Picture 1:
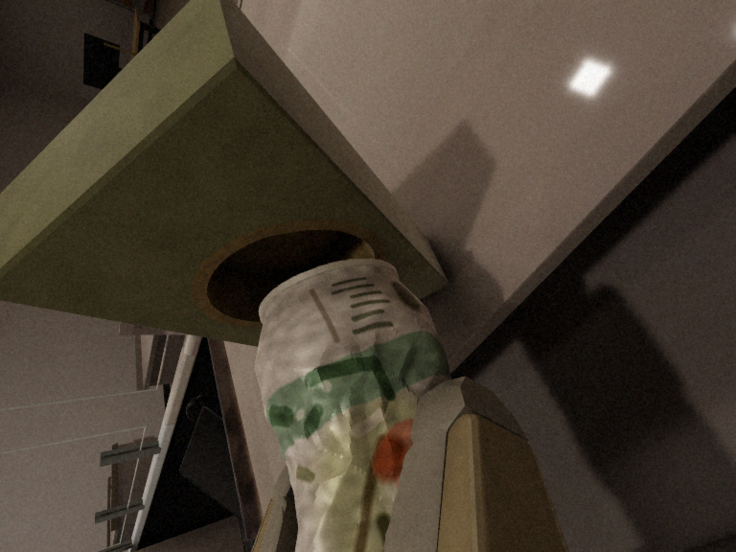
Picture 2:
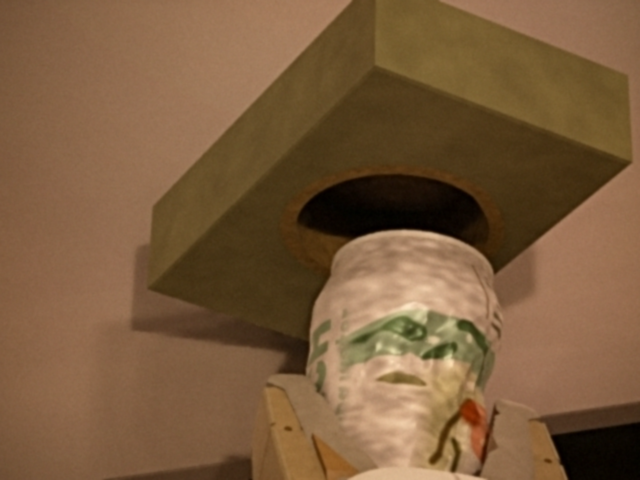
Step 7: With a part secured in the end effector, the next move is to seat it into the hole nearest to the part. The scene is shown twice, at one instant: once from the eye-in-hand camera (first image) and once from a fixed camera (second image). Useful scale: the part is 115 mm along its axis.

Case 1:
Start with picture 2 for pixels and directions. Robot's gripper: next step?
Tilt the part's rear end 4° right and 3° to the near side, pivoting on its leading end. Shift the part 6 mm left and 9 mm to the near side. Then slide it straight in.
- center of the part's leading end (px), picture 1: [330, 295]
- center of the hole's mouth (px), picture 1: [296, 282]
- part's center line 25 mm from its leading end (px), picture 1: [349, 356]
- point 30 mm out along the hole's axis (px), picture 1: [315, 351]
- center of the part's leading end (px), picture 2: [412, 270]
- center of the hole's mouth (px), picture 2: [393, 229]
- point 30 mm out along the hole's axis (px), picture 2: [392, 305]
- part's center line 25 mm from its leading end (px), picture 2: [407, 335]
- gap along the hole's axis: 11 mm
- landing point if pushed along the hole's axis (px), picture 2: [412, 244]
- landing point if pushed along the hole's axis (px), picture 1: [323, 273]
